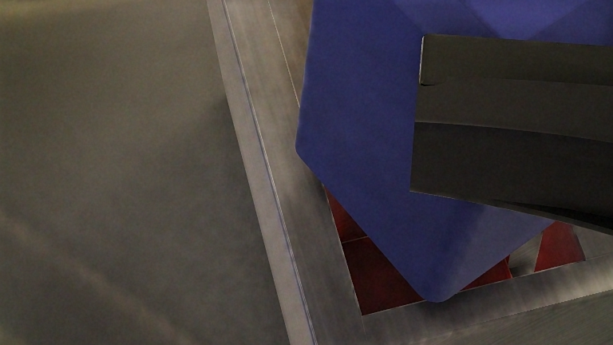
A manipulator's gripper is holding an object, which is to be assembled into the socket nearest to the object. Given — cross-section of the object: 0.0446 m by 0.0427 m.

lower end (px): x=440, y=168
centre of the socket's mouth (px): x=438, y=185
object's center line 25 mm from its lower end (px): x=462, y=100
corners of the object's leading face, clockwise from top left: x=286, y=143, x=447, y=42, x=594, y=193, x=431, y=311
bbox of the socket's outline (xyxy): [303, 66, 585, 316]
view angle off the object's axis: 31.2°
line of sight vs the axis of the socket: 29.1°
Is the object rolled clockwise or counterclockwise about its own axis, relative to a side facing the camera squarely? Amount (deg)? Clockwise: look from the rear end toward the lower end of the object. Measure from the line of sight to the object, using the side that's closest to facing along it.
33.3° clockwise
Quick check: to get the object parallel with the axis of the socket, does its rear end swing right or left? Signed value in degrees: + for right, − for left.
-7.4
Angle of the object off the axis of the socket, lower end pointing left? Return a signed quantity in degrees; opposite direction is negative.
+7.4
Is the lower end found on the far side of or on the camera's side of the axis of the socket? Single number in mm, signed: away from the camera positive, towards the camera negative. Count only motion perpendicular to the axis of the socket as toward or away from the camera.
-0.3
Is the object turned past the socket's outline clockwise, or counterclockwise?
counterclockwise
